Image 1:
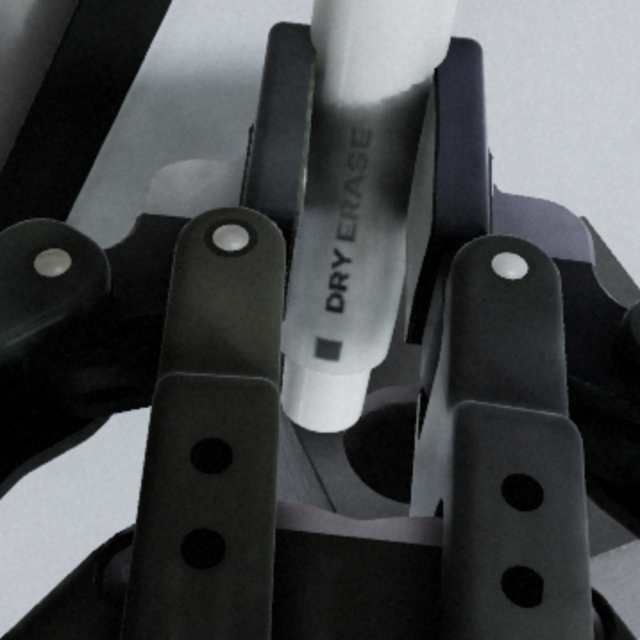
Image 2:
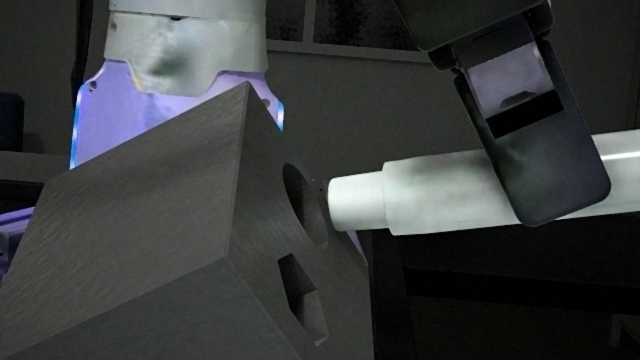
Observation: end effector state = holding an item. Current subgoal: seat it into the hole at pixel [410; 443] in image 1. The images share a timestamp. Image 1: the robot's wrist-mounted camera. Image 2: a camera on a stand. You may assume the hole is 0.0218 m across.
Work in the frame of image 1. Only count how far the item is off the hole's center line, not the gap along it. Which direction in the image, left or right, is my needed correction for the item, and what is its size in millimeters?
Right, 15 mm
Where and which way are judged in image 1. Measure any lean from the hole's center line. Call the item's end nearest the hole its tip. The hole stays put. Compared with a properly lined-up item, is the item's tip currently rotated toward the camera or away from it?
The tip is rotated 17.4° toward the camera.
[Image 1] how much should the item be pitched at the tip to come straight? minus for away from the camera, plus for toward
-17.4°
